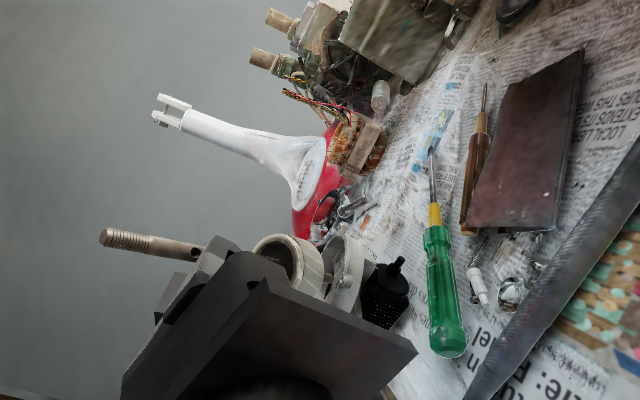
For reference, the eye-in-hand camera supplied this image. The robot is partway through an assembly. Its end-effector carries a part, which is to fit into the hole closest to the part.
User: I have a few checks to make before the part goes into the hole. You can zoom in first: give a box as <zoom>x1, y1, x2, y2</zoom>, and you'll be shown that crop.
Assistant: <zoom>270, 230, 370, 330</zoom>
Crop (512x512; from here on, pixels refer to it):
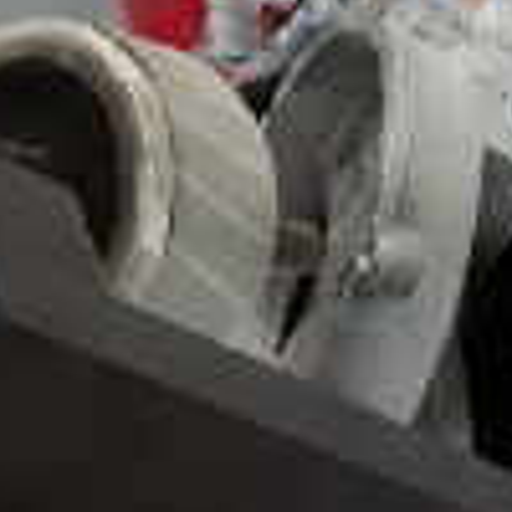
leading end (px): [303, 250]
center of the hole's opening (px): [347, 280]
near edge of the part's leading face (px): [325, 256]
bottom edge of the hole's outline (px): [338, 306]
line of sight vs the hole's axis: 71°
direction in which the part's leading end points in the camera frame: [0.55, 0.28, 0.79]
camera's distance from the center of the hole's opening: 28.1 cm
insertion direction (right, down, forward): [0.91, 0.37, 0.20]
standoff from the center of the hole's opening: 8 mm
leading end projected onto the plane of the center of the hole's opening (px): [350, 267]
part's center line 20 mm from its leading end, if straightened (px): [182, 207]
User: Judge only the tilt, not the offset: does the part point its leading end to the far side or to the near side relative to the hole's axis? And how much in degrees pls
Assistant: 41° to the far side
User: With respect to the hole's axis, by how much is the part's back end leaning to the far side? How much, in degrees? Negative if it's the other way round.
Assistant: -41
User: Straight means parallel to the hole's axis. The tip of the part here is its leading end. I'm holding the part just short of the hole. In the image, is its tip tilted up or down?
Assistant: Up
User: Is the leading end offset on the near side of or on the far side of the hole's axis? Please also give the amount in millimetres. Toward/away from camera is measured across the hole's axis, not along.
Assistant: Hard to tell from this view: somewhere between 7 mm to the near side and 3 mm to the far side. A closer look or another angle would help.
